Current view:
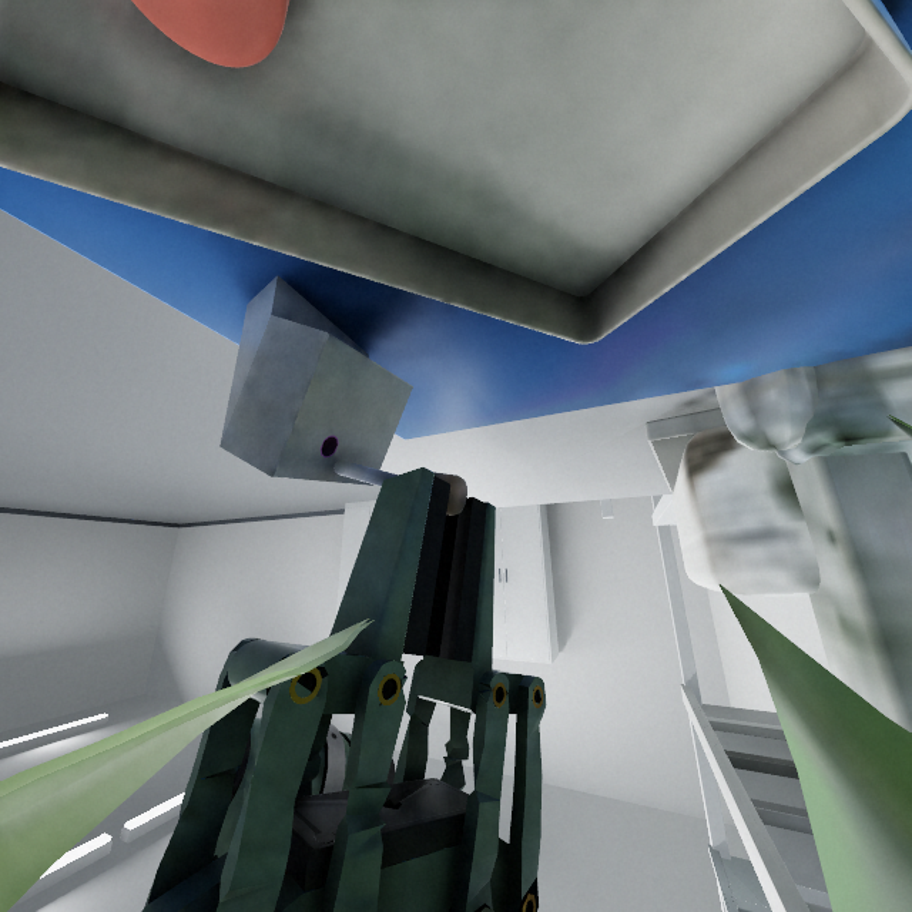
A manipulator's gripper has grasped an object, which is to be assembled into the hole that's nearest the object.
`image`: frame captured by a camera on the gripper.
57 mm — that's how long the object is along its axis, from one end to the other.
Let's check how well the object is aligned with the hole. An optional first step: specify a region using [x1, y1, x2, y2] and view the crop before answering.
[280, 380, 430, 530]
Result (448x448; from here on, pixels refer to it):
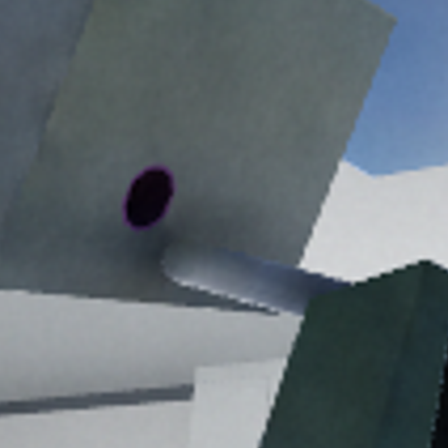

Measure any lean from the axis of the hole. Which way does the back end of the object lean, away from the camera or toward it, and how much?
Toward the camera, 5 degrees.

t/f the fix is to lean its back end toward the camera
false

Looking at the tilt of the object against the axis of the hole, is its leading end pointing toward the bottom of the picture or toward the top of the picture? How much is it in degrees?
Down, 11°

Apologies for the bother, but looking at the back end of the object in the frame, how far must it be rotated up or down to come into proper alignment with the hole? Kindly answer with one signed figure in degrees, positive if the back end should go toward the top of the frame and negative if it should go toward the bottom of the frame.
-11°

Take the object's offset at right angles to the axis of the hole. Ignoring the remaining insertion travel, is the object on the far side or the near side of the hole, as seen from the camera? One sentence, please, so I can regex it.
It is on the far side.

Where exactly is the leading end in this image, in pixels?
[174, 258]

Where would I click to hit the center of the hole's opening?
[149, 197]

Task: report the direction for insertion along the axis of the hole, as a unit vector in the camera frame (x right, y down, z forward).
[-0.85, -0.36, 0.39]

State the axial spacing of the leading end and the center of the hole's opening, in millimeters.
1.0 mm

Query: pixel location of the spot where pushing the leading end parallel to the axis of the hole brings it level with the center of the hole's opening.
[169, 256]
